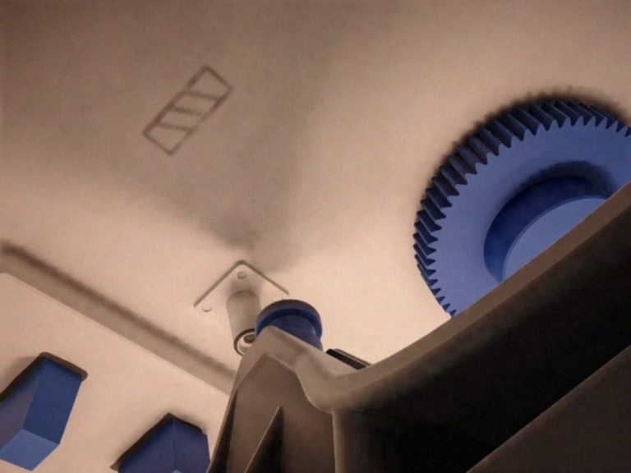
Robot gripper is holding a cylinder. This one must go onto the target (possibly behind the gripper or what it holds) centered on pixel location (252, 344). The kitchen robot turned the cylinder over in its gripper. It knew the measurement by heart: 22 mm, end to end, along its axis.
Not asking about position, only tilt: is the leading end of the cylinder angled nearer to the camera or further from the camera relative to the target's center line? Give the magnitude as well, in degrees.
1° further

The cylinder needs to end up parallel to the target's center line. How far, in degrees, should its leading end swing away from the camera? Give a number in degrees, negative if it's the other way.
-1
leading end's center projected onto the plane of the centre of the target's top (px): (285, 316)
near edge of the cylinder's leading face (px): (281, 298)

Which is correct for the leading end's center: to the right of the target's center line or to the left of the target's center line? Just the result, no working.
right

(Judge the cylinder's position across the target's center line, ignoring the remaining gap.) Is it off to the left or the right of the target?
right

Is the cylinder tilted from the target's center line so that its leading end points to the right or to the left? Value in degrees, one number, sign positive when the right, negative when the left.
7

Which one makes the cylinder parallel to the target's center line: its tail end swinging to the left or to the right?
right

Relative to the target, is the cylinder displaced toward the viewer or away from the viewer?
Toward the viewer

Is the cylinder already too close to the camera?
Yes
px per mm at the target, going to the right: 4.4
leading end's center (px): (288, 324)
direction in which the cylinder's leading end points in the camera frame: [-0.11, -0.53, 0.84]
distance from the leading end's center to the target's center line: 10.3 mm
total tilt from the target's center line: 7°
